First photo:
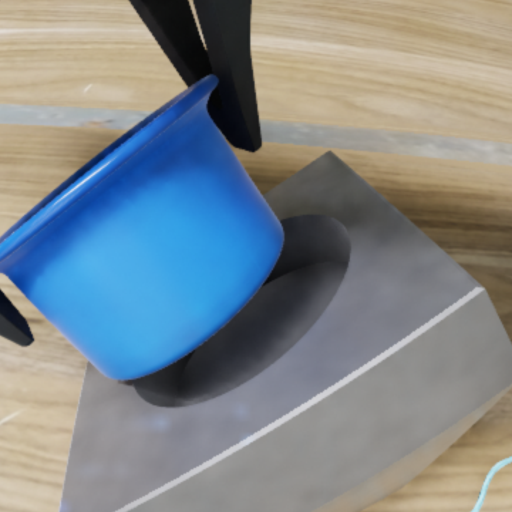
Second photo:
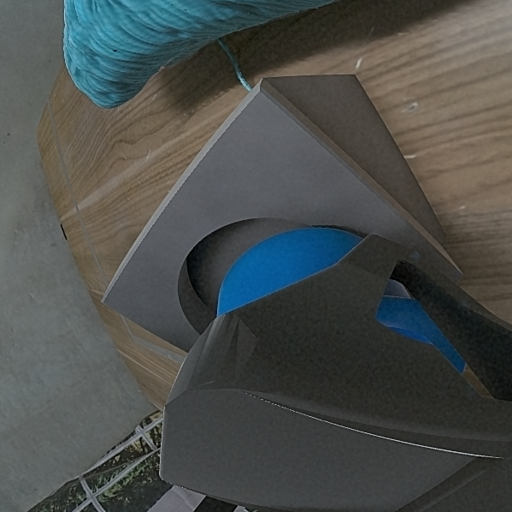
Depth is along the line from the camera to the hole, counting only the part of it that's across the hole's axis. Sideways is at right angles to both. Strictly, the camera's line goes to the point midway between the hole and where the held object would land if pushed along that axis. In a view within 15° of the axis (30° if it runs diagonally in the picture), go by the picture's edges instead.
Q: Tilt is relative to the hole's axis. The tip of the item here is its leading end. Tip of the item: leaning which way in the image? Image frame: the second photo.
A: Left
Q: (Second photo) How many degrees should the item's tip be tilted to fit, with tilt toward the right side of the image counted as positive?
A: 3°
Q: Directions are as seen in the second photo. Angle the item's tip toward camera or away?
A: away
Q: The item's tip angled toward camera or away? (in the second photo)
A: toward
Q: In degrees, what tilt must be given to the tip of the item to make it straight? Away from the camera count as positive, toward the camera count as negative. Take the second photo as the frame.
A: +2°
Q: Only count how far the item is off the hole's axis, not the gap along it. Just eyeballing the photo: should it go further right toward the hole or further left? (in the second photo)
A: It should go further left.
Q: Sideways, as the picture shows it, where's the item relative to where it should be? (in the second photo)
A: Too far right
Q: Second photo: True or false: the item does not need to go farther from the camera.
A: False
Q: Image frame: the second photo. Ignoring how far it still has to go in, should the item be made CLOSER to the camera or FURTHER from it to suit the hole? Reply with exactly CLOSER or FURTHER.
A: FURTHER
